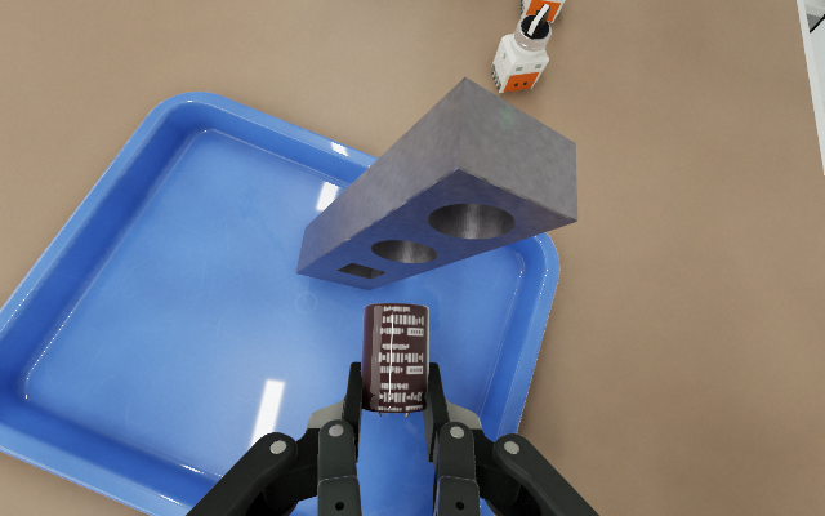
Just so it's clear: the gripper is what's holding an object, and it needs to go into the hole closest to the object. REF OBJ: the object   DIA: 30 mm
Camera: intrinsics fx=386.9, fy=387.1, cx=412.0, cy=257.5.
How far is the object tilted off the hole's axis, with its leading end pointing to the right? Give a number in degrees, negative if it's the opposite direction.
-5

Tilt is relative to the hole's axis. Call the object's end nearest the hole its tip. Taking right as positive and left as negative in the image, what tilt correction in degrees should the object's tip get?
5°
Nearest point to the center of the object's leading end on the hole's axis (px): [397, 311]

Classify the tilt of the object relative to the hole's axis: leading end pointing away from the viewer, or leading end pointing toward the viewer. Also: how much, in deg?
Toward, 5 degrees
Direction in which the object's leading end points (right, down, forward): [0.02, -0.98, 0.22]
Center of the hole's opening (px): [404, 252]
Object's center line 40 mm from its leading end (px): [394, 398]

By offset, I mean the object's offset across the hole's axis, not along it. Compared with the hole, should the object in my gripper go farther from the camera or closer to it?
It should go farther from the camera.

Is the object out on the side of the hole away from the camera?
No
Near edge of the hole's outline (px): [405, 240]
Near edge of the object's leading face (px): [397, 302]
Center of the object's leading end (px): [396, 306]
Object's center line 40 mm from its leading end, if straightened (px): [385, 398]
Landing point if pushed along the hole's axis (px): [404, 243]
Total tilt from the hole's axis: 7 degrees
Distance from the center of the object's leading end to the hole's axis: 13 mm
